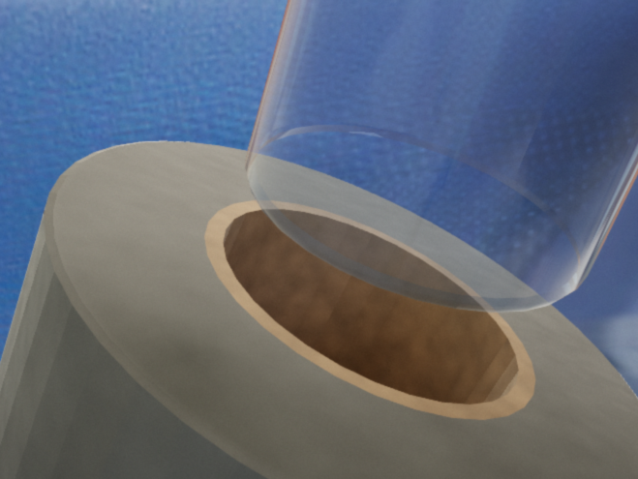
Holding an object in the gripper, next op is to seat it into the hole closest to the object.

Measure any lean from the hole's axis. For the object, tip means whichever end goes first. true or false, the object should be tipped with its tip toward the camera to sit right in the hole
true

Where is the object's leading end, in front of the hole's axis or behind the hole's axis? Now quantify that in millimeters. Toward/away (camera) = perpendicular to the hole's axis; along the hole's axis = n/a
in front, 6.1 mm

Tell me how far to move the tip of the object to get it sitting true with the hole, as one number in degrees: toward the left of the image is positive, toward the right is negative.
7°
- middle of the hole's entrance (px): (373, 293)
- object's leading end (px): (414, 207)
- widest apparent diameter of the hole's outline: 327 px
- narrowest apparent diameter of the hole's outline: 131 px
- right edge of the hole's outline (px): (518, 371)
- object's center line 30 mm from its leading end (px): (475, 43)
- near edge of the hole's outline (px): (336, 363)
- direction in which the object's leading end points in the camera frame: [-0.24, 0.81, 0.54]
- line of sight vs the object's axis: 66 deg
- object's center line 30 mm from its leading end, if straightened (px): (499, 49)
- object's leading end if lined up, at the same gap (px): (423, 201)
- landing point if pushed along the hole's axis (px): (362, 301)
